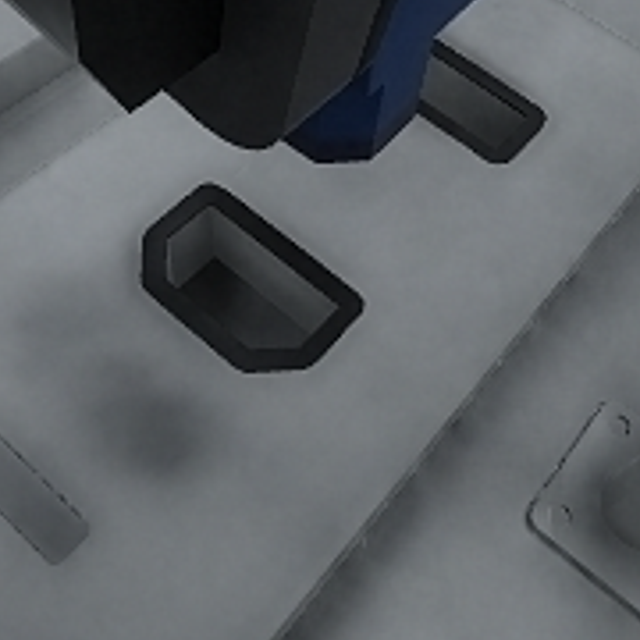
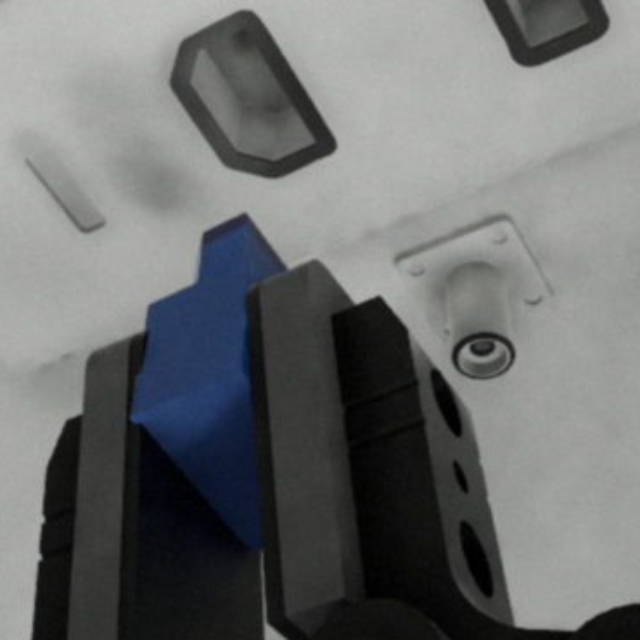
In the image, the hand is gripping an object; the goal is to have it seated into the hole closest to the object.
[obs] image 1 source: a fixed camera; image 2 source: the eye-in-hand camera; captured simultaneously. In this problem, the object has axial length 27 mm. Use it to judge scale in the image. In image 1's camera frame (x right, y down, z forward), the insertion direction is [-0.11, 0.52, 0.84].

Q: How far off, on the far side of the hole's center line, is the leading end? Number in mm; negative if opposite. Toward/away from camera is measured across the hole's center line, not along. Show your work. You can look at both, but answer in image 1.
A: Image 1: leading end at (280, 82), hole at (240, 281)
Image 2: leading end at (258, 284), hole at (247, 103)
Let g be the gap along the axis, d the offset away from image 1's camera, and s the offset to the right in image 1
s ≈ 3.3 mm
In image 1 it looks 13.6 mm out along the axis: 0.48 g + 0.87 d - 0.04 s = 13.6
In image 2 it looks 18.9 mm out along the axis: 0.54 g - 0.82 d + 0.18 s = 18.9
Solving: g = 31.5 mm, d = -1.6 mm
So: -1.6
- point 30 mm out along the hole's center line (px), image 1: (232, 77)
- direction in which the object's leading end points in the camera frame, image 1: [-0.11, 0.54, 0.84]
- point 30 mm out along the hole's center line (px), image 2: (234, 256)
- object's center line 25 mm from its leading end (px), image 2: (247, 453)
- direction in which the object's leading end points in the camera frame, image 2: [0.06, -0.65, 0.76]
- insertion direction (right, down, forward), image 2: [0.07, -0.66, 0.75]
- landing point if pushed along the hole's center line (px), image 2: (268, 122)
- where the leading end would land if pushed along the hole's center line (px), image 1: (273, 296)
